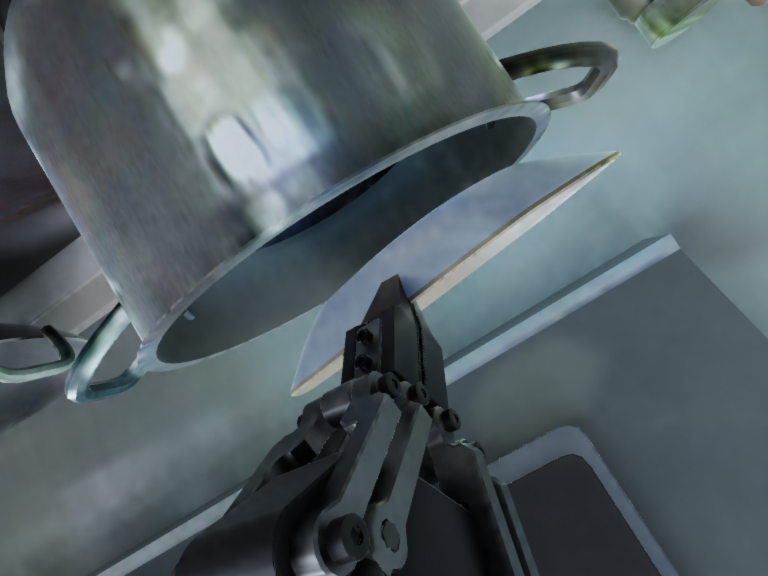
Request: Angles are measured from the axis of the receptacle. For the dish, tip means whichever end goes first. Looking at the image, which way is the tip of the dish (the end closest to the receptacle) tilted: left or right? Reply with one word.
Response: left
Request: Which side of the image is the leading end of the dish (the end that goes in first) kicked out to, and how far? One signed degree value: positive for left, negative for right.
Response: 4°
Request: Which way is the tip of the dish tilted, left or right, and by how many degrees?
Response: Left, 4 degrees
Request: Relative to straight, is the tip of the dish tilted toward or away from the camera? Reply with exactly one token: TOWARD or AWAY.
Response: AWAY
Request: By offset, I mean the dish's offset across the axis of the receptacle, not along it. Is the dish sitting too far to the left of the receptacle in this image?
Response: No
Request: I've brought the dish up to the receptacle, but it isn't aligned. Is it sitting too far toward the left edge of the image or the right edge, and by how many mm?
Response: The right edge, 30.8 mm
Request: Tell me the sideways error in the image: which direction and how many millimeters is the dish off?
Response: Right, 30.8 mm
